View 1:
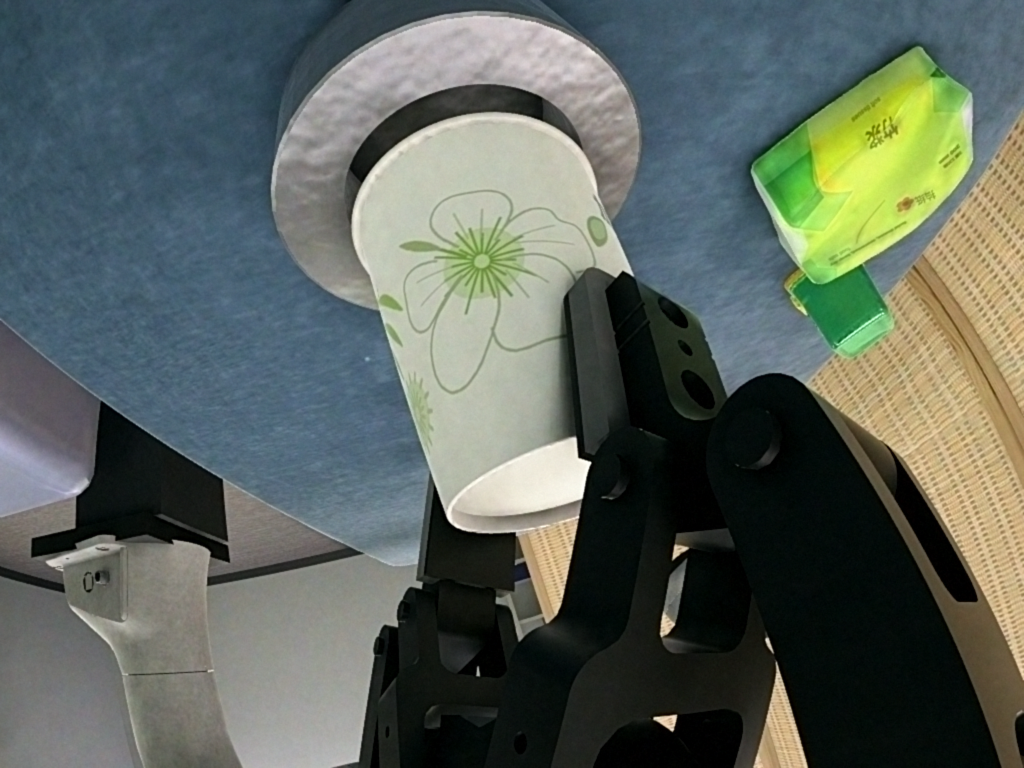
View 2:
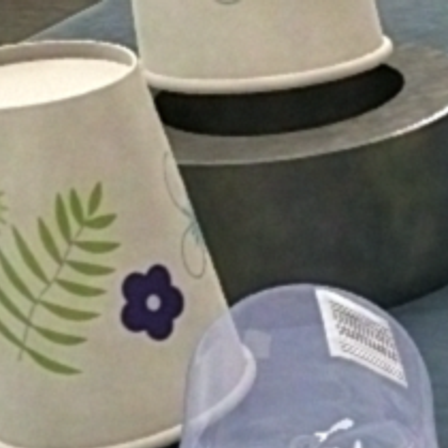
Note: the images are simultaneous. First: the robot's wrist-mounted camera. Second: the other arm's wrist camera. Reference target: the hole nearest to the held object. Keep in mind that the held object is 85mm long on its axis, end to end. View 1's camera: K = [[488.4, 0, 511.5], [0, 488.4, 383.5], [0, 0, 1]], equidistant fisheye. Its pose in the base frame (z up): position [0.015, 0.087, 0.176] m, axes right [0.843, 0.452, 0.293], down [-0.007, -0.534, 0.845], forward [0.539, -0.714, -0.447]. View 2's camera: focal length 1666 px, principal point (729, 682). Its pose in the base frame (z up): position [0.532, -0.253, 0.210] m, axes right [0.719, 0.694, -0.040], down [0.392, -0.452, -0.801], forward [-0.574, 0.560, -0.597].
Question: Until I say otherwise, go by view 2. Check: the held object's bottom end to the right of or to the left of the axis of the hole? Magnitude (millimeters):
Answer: 1.9 mm left
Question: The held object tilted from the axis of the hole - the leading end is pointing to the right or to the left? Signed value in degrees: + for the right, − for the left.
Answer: -1
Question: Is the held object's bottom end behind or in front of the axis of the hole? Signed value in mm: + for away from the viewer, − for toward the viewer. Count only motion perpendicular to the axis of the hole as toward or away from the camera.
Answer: -3.5
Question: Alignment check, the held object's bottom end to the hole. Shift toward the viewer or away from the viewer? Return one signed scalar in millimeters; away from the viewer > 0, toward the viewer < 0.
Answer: 3.5
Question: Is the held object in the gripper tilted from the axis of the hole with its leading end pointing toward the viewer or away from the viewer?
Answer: toward
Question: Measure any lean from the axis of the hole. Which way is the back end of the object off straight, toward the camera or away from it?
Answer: Away from the camera, by 4°.
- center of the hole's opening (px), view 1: (468, 195)
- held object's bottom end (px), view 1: (476, 223)
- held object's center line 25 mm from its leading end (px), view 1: (497, 280)
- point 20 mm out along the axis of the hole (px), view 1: (484, 238)
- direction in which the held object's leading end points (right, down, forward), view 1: [-0.27, -0.82, 0.51]
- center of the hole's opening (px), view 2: (274, 93)
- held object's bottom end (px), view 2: (262, 65)
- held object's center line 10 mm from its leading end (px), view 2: (255, 29)
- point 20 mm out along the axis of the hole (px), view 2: (260, 23)
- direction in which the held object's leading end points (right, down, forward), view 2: [0.05, 0.84, 0.54]
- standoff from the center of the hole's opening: 9.4 mm
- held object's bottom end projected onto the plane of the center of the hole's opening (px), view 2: (268, 97)
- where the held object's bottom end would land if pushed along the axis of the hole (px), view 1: (469, 204)
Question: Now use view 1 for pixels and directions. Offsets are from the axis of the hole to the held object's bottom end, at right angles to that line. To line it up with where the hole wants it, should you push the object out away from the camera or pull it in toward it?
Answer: Pull in
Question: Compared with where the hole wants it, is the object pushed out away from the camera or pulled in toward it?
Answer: Pushed out
